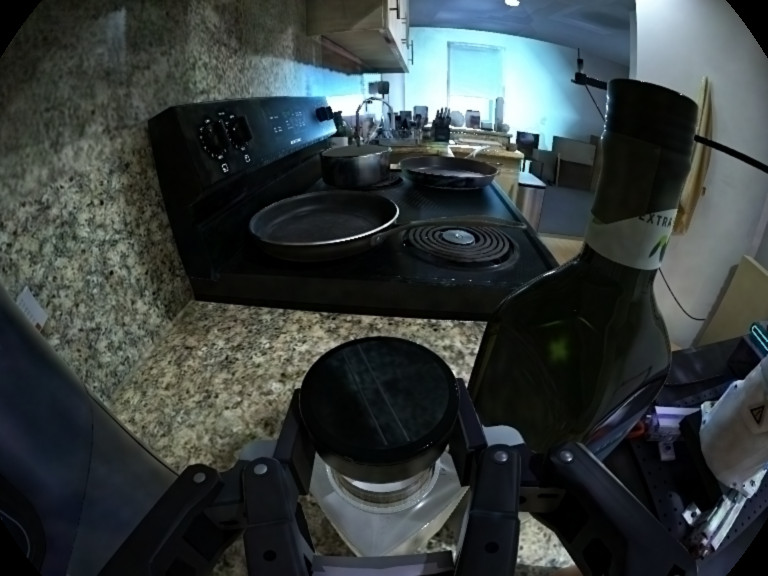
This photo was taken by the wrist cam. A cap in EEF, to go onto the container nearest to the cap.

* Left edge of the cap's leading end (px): (309, 419)
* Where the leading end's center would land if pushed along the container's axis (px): (381, 446)
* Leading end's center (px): (380, 418)
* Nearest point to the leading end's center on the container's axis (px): (380, 416)
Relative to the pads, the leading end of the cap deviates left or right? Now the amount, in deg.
Left, 2°
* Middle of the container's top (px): (382, 444)
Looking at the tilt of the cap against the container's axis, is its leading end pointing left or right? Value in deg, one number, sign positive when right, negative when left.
0
